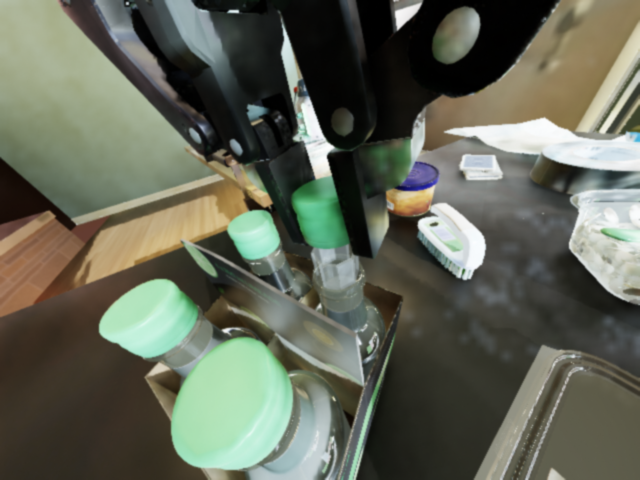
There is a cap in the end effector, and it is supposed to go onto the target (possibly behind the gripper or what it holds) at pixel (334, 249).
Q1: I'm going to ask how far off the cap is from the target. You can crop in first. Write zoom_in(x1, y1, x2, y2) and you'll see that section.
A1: zoom_in(270, 170, 390, 290)
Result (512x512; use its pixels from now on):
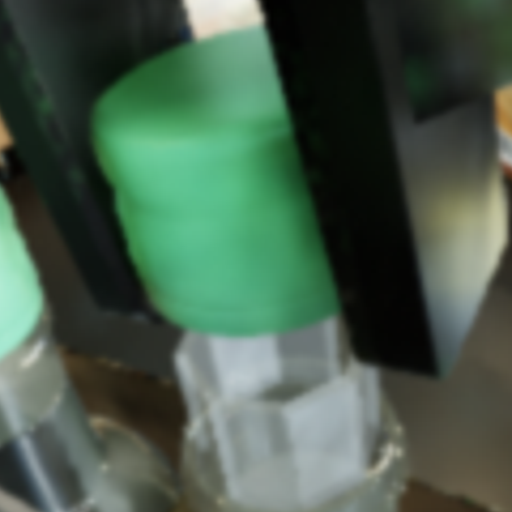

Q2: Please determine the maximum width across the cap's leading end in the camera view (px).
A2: 264

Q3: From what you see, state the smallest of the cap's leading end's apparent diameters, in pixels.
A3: 142

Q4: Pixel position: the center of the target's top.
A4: x=273, y=340

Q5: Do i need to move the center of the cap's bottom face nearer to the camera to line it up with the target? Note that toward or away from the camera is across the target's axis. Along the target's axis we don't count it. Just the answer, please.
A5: yes

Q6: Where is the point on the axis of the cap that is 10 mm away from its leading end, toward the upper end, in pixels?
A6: x=250, y=163

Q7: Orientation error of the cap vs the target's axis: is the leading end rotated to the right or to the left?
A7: right

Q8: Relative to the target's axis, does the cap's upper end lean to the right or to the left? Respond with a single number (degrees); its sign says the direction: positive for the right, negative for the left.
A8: -4

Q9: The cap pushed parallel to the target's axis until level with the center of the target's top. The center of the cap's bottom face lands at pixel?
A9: x=283, y=323

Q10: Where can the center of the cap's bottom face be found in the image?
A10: x=273, y=255

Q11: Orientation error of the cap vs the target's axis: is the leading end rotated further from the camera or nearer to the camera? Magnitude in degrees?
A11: 4 deg nearer

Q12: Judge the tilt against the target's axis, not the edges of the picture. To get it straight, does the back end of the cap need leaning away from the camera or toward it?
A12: Toward the camera

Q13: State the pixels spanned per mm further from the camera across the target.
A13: 6.7

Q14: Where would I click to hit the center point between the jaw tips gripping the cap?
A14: x=298, y=281

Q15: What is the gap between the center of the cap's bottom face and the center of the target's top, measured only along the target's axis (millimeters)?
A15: 8.8

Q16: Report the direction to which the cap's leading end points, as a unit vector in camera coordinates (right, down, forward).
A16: [0.24, 0.79, 0.56]

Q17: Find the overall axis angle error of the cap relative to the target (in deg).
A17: 6
